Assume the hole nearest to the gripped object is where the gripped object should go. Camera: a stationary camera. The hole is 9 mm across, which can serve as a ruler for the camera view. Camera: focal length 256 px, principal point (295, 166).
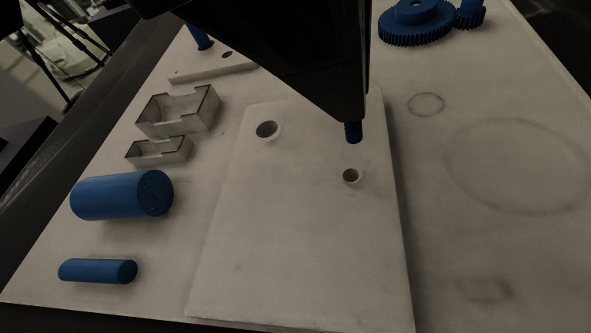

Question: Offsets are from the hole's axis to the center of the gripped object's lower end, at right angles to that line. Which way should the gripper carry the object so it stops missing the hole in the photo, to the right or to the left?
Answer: It should carry it to the left.
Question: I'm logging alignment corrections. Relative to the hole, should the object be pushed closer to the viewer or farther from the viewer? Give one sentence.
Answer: It should be pushed closer to the viewer.
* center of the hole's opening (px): (350, 175)
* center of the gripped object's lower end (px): (354, 138)
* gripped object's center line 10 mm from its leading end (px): (352, 123)
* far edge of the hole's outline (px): (349, 168)
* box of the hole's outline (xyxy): [342, 168, 358, 181]
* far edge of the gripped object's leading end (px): (353, 132)
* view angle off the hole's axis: 33°
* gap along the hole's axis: 26 mm
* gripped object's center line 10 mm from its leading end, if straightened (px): (352, 124)
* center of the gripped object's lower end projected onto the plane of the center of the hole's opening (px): (358, 167)
